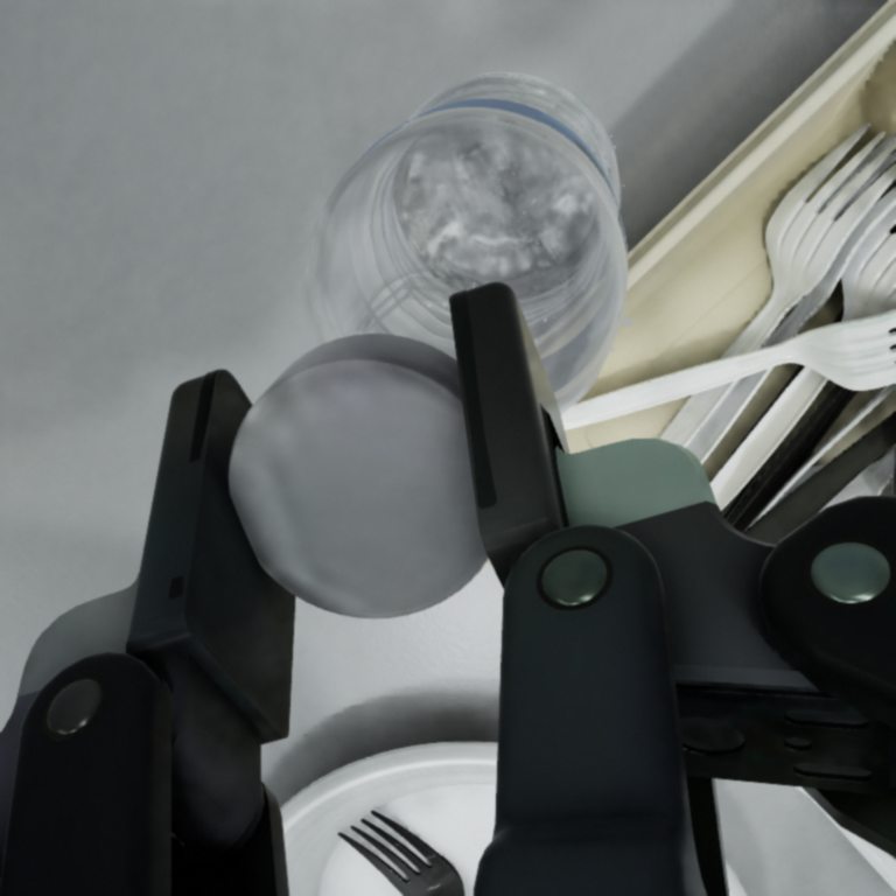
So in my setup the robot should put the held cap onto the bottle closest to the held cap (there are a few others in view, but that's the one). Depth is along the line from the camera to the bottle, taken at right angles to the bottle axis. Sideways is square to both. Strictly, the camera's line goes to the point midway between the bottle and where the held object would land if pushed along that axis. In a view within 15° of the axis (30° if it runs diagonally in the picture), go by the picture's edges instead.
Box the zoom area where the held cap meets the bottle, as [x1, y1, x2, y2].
[60, 200, 540, 680]
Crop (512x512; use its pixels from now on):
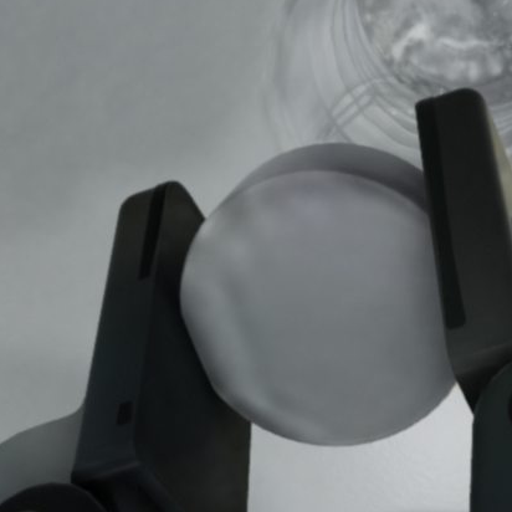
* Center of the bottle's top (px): (396,180)
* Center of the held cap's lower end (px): (343,275)
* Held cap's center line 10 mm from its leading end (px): (328,308)
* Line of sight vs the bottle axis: 19°
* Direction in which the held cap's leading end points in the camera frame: [0.08, -0.32, 0.94]
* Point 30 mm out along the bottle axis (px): (362,265)
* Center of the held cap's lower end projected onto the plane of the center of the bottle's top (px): (382,185)
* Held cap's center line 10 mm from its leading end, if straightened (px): (326,314)

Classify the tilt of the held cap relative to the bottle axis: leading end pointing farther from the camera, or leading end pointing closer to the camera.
Farther

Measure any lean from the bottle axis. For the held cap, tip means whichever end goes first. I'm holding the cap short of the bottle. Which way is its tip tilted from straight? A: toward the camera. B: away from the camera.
B

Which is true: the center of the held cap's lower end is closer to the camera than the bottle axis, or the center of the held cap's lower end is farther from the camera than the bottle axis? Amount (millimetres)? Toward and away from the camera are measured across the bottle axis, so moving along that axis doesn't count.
Farther, 1.3 mm

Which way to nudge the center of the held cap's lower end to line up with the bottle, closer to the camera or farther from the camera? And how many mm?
Closer, 1.3 mm

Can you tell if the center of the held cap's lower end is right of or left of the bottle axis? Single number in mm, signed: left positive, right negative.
1.5

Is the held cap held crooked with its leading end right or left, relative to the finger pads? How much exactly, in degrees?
0°
